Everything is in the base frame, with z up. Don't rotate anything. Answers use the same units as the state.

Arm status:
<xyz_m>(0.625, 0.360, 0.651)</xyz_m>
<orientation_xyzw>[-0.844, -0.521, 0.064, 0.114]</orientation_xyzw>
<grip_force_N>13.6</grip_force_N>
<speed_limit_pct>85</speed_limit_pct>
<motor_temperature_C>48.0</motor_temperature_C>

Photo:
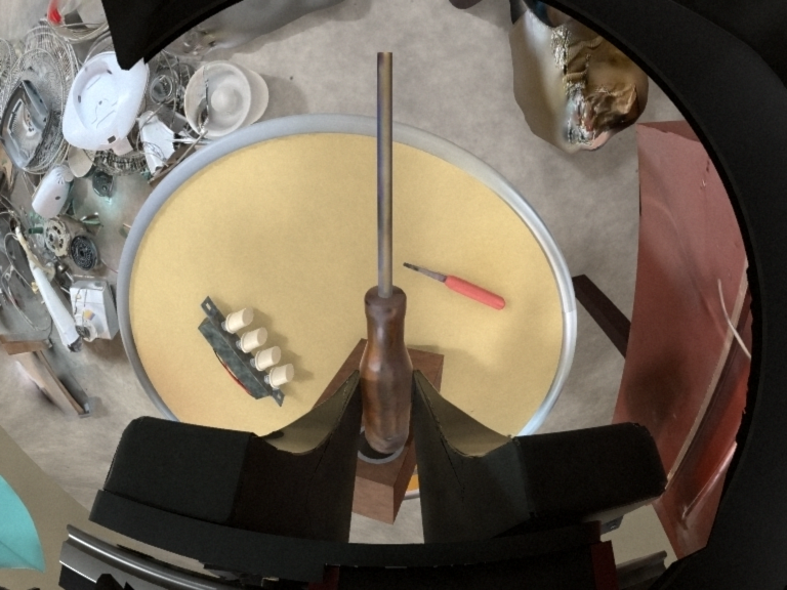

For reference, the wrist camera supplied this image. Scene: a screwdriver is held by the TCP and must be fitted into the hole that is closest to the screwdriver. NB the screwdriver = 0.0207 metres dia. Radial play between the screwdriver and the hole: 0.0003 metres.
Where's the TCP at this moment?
(0.625, 0.360, 0.651)
